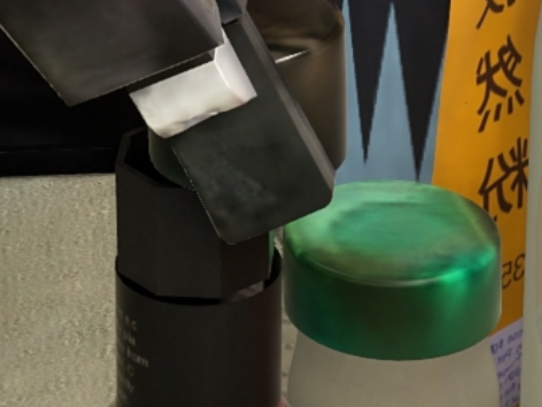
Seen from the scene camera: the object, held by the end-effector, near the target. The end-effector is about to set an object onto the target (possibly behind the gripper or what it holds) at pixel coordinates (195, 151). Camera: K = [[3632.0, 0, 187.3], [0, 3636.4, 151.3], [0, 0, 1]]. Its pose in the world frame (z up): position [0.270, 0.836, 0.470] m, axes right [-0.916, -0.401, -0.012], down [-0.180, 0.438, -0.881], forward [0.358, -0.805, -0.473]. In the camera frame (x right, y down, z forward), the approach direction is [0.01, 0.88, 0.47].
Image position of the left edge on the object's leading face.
(148, 153)

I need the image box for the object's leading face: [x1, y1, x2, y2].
[149, 105, 347, 198]

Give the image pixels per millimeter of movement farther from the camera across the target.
2.7

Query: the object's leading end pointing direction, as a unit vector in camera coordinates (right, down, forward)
[0.03, 0.88, 0.47]

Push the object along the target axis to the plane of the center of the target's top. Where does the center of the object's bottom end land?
(248, 174)

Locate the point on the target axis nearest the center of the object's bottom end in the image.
(194, 128)

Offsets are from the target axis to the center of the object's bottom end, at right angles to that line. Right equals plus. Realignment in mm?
-9.3 mm

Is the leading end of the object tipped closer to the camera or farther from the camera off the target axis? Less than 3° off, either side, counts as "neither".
neither

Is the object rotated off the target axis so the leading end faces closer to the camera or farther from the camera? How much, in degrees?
0°

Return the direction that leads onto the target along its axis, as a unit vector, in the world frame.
[0.00, 0.00, -1.00]

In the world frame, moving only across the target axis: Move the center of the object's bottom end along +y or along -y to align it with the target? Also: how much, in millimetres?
-y, 3.9 mm

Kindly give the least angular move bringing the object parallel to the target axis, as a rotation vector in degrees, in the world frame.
[0, -1, 0]

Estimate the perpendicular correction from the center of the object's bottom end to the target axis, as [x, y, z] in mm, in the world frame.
[11.8, -3.9, 0.0]

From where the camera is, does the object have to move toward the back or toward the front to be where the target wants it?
back

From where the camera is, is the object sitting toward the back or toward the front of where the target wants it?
front

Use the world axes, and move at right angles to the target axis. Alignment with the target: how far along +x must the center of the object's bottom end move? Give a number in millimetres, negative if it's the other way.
11.8

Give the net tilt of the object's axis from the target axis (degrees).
1°
